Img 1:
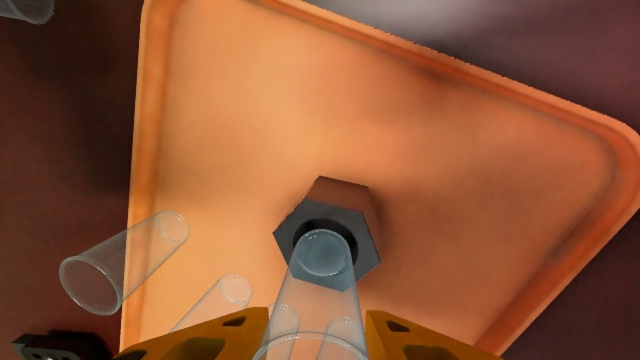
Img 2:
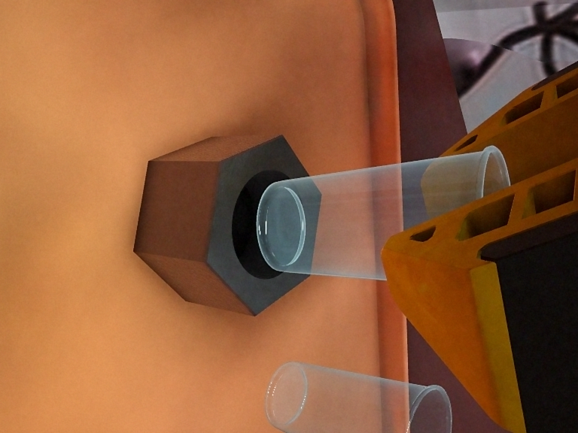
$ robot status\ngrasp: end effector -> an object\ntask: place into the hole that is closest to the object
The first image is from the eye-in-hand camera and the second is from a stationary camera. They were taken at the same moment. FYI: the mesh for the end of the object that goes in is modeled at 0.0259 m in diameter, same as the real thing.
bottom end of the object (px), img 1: [322, 253]
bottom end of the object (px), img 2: [281, 226]
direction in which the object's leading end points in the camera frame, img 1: [0.06, -0.35, 0.93]
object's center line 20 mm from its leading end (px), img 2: [351, 224]
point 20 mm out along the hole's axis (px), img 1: [313, 278]
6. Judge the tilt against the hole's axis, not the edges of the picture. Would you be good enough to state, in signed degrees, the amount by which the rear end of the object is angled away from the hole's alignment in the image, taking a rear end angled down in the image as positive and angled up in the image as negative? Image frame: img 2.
-6°
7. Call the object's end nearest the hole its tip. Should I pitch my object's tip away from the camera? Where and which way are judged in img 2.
Yes.
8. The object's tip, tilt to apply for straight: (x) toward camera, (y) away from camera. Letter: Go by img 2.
y
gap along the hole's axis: 4 mm
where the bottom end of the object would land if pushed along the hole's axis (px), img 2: [270, 225]
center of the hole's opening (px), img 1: [324, 248]
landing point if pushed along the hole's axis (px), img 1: [324, 248]
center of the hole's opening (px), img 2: [270, 224]
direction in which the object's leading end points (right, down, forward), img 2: [-0.86, 0.04, 0.51]
